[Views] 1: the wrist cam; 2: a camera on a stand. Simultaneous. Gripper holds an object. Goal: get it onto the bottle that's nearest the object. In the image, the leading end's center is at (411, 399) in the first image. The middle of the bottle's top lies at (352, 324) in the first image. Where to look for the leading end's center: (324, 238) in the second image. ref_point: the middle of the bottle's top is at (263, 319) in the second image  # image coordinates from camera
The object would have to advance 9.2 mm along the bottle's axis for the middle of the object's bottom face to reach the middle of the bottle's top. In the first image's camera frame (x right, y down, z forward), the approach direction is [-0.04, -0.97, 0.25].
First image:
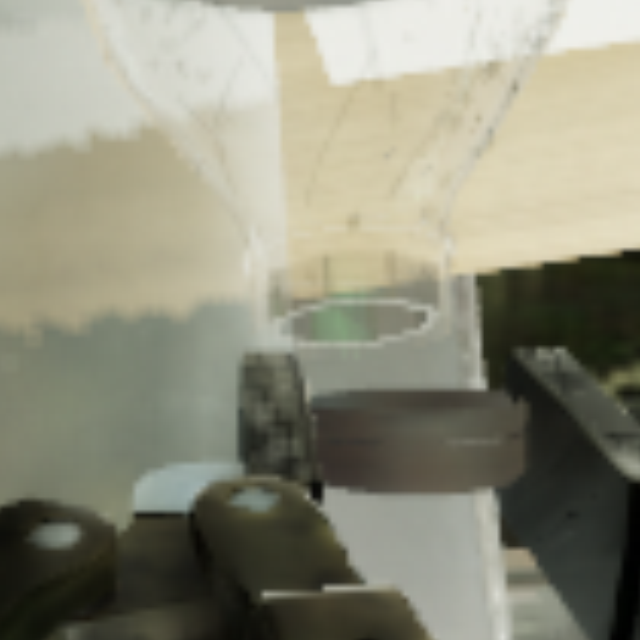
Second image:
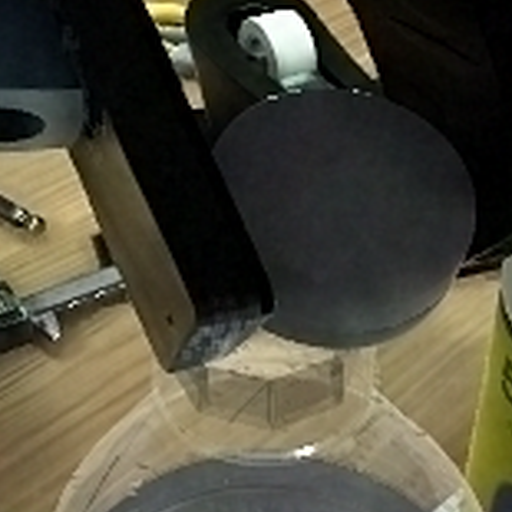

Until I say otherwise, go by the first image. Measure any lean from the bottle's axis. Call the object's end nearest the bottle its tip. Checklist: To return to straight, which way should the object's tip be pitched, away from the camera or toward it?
The tip should be pitched 19° away from the camera.

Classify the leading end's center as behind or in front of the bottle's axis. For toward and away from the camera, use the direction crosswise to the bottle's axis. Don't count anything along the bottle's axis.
behind

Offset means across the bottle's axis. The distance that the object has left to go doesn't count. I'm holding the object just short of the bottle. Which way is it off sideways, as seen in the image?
Right.

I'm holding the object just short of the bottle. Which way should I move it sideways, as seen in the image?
Left.

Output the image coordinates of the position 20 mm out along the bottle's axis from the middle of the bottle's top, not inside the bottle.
(365, 489)

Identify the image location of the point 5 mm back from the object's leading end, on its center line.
(412, 440)

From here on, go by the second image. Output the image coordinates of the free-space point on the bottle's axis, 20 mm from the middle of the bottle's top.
(261, 160)

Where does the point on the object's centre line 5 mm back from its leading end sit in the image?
(334, 209)

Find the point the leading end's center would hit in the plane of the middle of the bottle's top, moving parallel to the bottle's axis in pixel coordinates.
(321, 307)

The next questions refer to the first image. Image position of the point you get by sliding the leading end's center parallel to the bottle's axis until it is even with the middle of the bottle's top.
(405, 324)

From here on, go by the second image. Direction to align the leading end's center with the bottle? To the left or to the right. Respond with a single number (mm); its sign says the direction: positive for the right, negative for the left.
-6.2
